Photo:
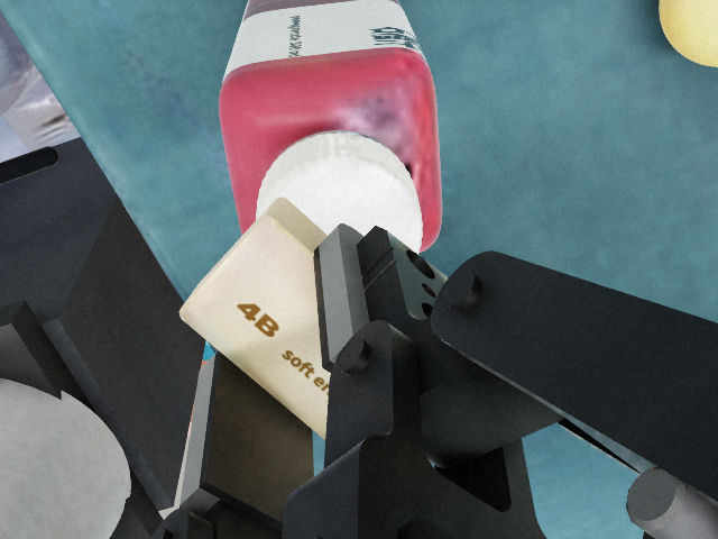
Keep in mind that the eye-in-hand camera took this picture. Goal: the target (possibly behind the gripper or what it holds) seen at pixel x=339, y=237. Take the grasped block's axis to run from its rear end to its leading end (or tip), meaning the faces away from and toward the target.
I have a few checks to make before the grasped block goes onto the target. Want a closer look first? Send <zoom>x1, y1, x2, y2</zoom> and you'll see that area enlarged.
<zoom>80, 100, 490, 510</zoom>
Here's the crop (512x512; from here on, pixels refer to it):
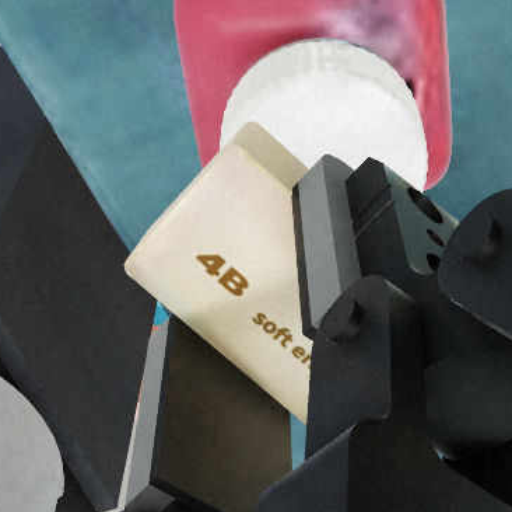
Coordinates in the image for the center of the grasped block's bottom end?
[300, 270]
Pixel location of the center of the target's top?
[324, 172]
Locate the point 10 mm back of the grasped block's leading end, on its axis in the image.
[290, 299]
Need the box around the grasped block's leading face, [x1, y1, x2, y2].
[141, 116, 460, 408]
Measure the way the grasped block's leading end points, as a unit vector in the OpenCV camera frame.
[0.10, -0.37, 0.92]
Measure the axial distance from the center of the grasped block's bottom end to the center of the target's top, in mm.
37 mm
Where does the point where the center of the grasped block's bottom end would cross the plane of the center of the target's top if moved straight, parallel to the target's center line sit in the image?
[298, 164]
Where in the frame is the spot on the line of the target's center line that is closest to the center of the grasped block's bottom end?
[331, 279]
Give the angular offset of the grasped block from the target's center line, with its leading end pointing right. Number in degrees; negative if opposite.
9
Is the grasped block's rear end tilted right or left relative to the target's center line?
left
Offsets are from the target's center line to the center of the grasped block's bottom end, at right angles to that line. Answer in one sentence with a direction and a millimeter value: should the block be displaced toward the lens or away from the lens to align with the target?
It should be displaced 2 mm away from the lens.
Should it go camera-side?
No.
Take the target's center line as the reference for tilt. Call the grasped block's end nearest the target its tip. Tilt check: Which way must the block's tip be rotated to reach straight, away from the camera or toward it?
The tip must be rotated 8° toward the camera.
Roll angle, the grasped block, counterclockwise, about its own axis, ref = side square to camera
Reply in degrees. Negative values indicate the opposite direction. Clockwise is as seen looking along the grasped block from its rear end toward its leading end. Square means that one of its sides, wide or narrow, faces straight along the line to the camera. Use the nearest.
-25
